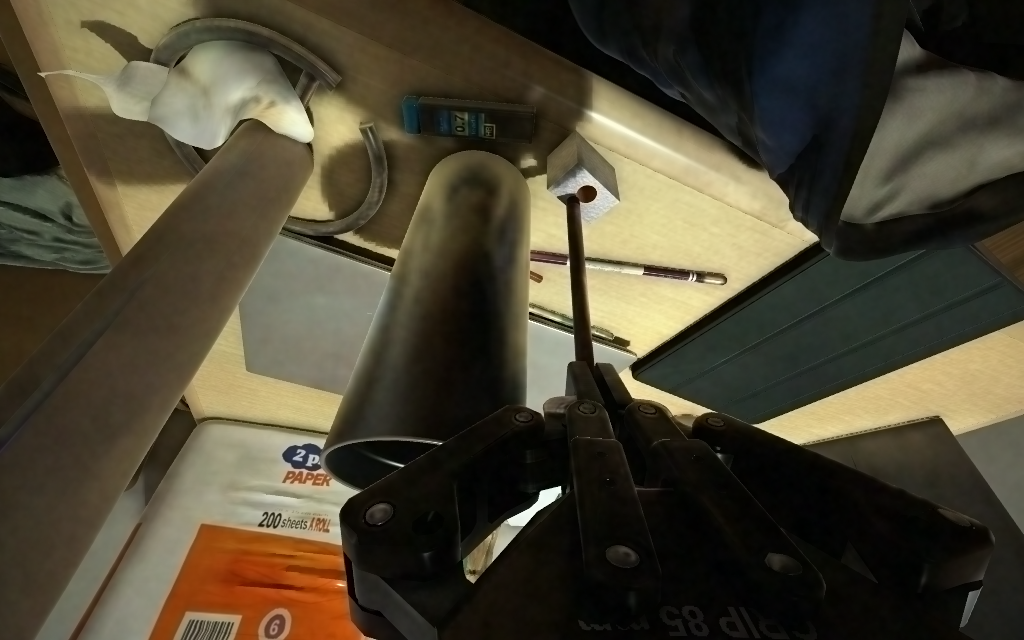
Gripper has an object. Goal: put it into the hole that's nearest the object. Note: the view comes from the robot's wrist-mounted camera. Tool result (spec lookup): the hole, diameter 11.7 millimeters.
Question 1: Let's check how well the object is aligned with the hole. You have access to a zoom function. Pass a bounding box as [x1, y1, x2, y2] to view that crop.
[530, 160, 630, 260]
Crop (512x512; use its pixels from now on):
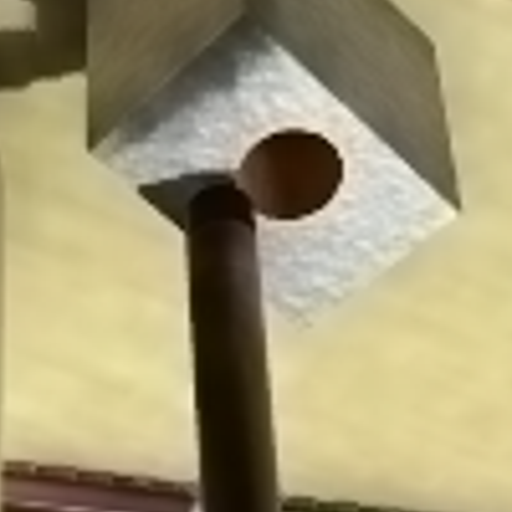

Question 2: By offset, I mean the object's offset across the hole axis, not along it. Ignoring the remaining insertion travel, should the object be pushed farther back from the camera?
No.

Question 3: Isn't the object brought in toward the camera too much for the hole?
No

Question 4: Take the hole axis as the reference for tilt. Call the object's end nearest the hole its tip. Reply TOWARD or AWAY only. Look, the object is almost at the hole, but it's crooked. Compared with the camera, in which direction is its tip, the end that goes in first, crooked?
TOWARD

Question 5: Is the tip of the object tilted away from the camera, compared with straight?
No

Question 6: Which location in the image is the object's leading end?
(218, 207)

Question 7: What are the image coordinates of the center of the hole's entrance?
(289, 175)

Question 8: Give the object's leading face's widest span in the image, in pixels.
71

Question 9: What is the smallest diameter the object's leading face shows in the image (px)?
55

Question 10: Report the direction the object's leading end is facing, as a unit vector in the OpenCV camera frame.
[0.04, -0.82, 0.57]

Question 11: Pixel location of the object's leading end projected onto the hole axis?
(290, 186)

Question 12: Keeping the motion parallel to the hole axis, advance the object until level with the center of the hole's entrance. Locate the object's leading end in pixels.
(218, 196)
